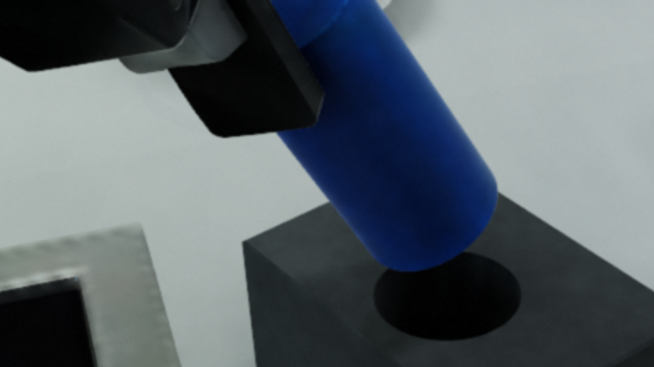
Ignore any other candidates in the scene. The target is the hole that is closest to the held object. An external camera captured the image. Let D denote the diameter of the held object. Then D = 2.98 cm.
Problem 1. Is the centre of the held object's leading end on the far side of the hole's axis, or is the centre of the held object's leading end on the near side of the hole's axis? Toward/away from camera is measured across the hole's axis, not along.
Far side

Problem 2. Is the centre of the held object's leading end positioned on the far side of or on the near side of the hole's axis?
Far side

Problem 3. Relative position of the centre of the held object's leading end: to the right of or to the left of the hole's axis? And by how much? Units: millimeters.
Left, 2.6 mm

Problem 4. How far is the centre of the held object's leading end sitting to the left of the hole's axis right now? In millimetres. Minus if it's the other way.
+2.6

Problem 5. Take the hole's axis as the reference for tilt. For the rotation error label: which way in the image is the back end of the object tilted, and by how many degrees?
Left, 25°

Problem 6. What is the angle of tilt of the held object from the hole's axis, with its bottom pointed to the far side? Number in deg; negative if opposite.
+12
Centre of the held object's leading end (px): x=432, y=214
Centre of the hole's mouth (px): x=446, y=293
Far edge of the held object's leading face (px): x=425, y=164
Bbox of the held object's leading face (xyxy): [367, 157, 499, 272]
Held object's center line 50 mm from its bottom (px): x=311, y=47
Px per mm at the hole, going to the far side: 3.0
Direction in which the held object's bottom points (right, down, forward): [0.49, 0.60, 0.63]
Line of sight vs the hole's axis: 52°
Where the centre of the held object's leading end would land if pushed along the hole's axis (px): x=434, y=281
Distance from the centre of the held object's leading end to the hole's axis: 5.1 mm
